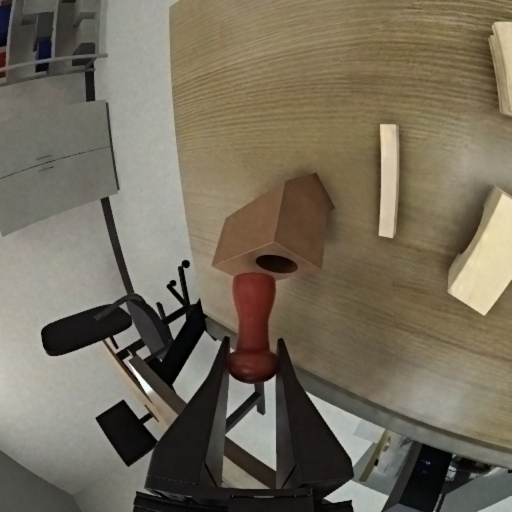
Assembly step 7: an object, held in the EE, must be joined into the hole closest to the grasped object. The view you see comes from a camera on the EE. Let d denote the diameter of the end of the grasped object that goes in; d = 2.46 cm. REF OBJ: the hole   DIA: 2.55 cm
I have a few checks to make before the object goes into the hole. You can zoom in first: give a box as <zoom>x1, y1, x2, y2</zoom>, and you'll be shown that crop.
<zoom>160, 180, 390, 410</zoom>
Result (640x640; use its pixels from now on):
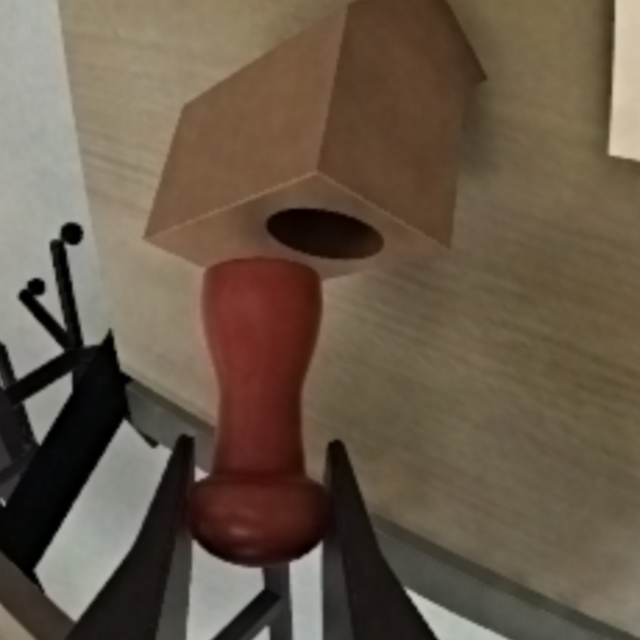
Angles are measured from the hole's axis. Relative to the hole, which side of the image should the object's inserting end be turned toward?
Right
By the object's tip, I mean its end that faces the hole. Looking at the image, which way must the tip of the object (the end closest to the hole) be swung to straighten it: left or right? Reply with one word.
right
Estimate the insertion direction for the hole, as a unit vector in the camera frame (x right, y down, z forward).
[0.20, -0.89, 0.41]
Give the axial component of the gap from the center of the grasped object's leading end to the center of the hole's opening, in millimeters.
13 mm
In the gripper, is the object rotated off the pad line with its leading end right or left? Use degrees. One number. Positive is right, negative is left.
-1
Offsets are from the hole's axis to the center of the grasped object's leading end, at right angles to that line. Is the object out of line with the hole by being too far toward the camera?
Yes
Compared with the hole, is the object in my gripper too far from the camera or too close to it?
It's too close to the camera.
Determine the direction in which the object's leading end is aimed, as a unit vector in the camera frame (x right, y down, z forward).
[0.01, -0.92, 0.40]
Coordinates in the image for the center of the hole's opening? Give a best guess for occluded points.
(324, 235)
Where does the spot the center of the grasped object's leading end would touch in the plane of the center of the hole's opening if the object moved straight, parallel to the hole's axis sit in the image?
(274, 220)
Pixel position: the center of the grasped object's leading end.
(261, 276)
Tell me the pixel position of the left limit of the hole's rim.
(265, 223)
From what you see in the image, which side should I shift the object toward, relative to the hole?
The right
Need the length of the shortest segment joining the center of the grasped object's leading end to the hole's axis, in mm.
11 mm
